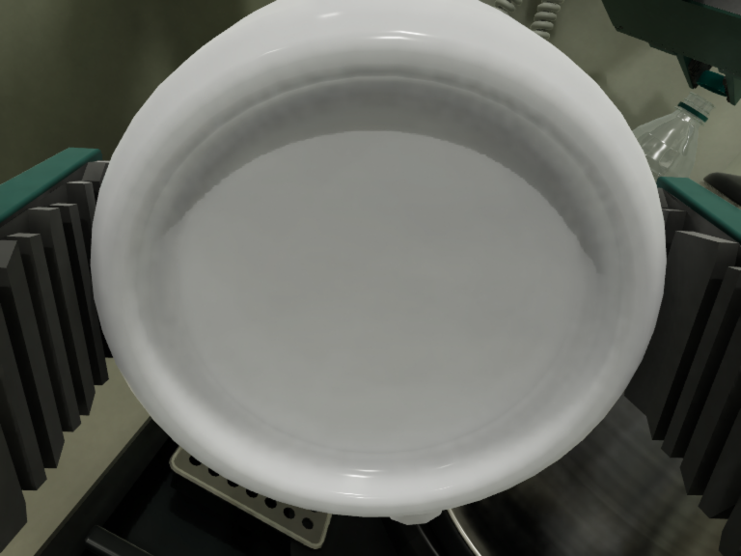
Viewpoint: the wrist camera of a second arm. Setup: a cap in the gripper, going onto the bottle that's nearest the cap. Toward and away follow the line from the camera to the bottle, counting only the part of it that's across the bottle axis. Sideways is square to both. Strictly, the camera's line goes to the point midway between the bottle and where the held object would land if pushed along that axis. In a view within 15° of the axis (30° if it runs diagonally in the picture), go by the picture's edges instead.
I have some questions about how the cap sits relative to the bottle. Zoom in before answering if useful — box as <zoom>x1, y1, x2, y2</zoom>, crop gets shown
<zoom>640, 40, 740, 140</zoom>
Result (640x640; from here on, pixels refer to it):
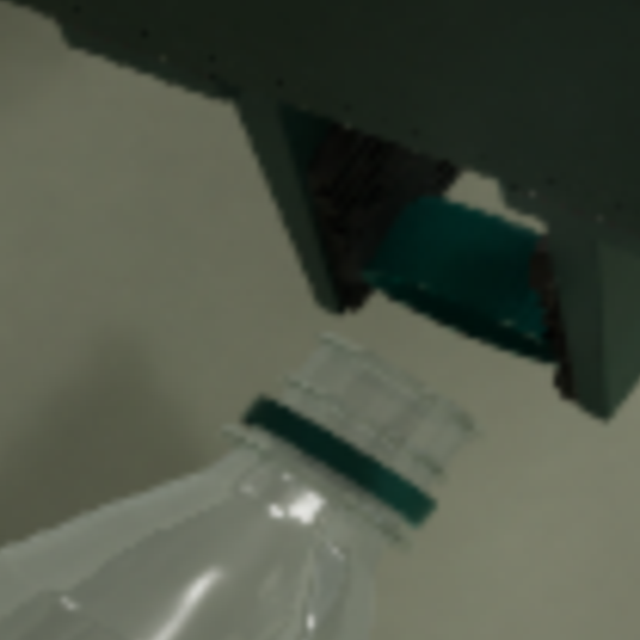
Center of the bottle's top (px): (403, 380)
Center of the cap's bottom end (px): (466, 320)
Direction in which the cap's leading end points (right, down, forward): [-0.41, 0.84, 0.35]
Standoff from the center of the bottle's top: 11 mm
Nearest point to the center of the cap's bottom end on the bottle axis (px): (459, 312)
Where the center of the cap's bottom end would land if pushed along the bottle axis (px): (411, 388)

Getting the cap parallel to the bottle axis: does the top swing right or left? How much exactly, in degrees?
Right, 7°

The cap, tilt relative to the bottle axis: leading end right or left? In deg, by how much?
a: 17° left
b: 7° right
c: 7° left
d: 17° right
b
